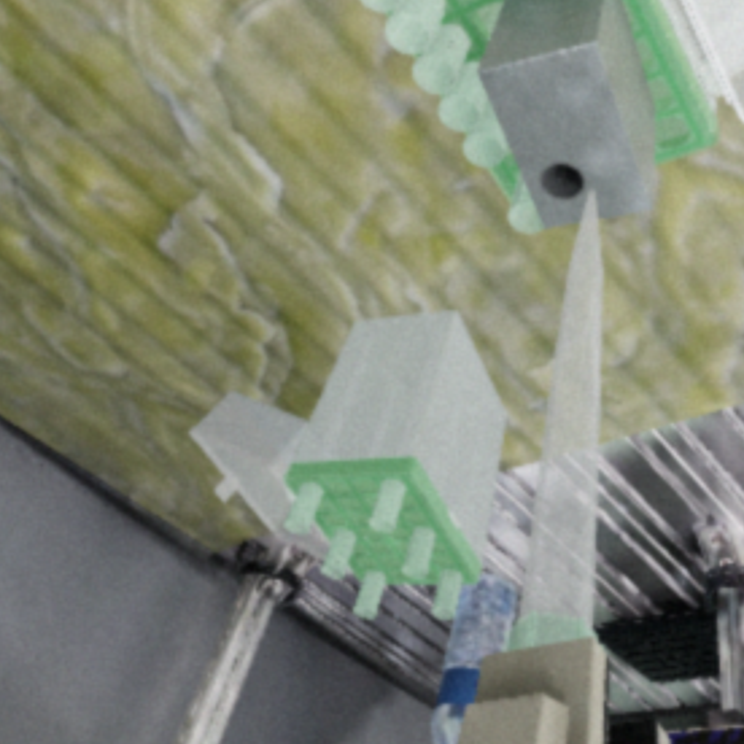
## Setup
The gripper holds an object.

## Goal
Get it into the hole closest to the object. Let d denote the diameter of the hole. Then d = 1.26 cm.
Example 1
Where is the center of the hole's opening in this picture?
(562,181)

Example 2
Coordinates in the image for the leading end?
(592,192)

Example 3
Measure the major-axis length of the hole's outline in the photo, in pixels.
42 px

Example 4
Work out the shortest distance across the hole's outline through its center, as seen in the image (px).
33 px

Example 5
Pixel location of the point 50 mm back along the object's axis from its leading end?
(582,305)

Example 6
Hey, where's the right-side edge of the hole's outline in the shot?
(583,185)

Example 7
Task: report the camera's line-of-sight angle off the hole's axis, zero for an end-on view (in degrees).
38°

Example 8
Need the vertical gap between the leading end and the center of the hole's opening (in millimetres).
9.9 mm

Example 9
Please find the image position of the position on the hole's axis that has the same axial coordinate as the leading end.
(558,202)

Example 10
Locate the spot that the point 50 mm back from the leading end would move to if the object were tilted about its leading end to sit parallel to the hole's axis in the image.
(575,322)

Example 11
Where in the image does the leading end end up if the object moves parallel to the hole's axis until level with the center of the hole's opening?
(594,172)

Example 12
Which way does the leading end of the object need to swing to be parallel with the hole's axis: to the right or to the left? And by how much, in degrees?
Right, 1°

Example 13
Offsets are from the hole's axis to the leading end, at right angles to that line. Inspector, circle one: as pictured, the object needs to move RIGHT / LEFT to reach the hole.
Left

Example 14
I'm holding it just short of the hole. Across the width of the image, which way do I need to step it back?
To the left.

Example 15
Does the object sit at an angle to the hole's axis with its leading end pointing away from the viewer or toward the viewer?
Away

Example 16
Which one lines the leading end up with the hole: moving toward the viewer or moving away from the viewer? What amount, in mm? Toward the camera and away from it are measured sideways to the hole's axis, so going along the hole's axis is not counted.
Away, 5.3 mm

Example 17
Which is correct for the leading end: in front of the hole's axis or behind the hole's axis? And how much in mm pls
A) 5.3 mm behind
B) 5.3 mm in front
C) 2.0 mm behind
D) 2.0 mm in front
B

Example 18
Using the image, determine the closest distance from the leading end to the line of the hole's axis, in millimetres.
10.5 mm
